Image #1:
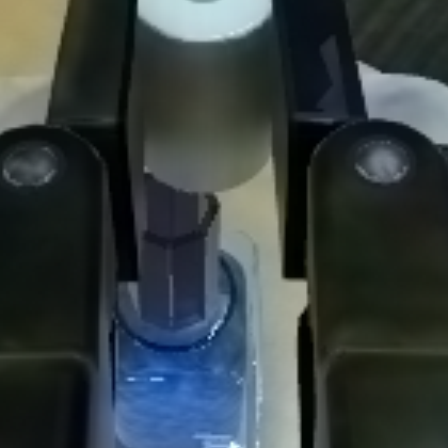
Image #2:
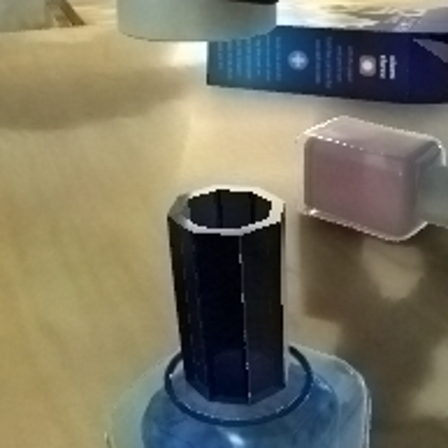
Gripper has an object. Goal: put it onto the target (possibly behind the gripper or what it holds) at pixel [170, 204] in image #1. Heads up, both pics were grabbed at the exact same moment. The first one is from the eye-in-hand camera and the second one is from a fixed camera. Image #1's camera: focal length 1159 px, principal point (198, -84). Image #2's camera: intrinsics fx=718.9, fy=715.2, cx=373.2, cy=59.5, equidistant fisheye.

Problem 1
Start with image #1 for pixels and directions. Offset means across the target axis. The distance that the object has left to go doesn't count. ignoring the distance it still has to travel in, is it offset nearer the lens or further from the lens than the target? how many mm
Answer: nearer the lens, 2.4 mm
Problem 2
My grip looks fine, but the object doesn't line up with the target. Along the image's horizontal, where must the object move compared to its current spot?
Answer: To the left of it.
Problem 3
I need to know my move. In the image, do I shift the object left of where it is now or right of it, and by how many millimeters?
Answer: Left of it, 4.7 mm
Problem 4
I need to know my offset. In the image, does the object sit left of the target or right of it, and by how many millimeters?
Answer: Right of it, 4.7 mm
